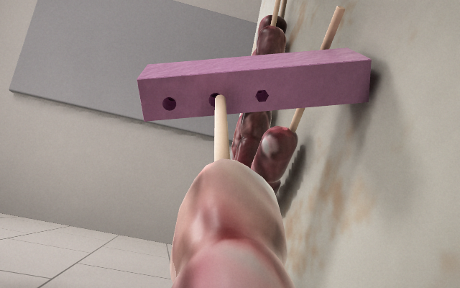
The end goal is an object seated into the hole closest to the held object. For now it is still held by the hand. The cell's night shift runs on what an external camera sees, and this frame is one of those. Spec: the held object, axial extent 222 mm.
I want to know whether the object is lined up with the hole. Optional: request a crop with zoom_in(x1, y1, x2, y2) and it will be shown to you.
zoom_in(170, 50, 270, 150)
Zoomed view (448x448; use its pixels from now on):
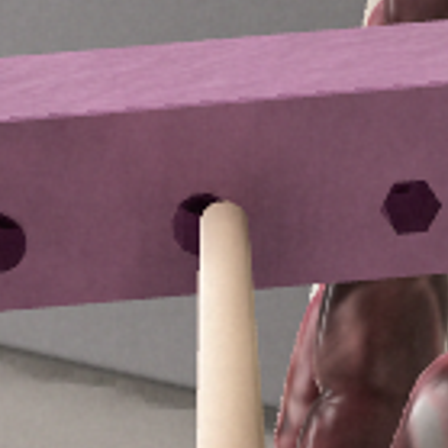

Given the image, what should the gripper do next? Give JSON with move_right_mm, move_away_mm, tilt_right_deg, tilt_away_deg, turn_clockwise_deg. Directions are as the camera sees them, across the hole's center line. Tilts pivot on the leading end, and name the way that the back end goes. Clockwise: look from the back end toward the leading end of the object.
{"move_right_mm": -1.8, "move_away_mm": 0.4, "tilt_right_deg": 1, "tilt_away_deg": 1, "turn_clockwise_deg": 0}

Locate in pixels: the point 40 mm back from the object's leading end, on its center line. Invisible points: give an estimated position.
[232, 395]

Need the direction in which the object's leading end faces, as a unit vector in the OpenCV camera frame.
[-0.04, -0.38, 0.92]

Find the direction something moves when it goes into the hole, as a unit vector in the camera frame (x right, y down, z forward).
[-0.05, -0.39, 0.92]

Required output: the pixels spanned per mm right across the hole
11.7

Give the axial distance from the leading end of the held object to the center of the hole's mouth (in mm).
1.2 mm

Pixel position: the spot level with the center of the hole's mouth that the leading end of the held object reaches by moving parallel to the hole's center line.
[223, 219]

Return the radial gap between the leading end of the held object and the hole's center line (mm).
1.8 mm

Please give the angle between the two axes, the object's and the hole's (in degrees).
1°
